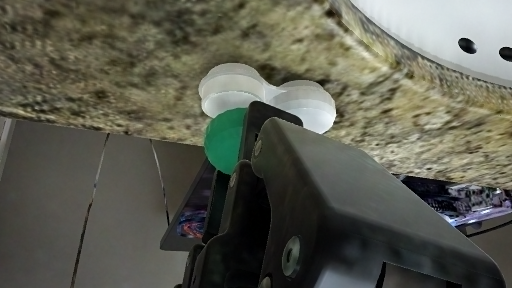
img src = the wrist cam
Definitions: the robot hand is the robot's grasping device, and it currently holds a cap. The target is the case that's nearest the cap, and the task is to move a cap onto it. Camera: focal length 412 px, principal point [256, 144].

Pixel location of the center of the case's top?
[233, 107]
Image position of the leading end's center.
[244, 137]
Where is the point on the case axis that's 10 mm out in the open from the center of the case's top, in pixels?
[233, 128]
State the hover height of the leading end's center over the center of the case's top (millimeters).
15.7 mm
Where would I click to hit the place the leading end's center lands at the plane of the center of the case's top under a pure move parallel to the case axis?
[244, 103]
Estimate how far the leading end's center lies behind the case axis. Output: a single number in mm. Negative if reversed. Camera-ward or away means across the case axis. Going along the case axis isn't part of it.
-3.2
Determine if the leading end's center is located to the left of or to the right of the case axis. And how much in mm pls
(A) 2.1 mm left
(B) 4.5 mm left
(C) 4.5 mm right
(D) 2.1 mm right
C
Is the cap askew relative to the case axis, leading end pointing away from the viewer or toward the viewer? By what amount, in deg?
away, 19 degrees
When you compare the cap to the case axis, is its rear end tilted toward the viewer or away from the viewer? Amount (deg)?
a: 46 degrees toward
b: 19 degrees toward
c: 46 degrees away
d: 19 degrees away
b
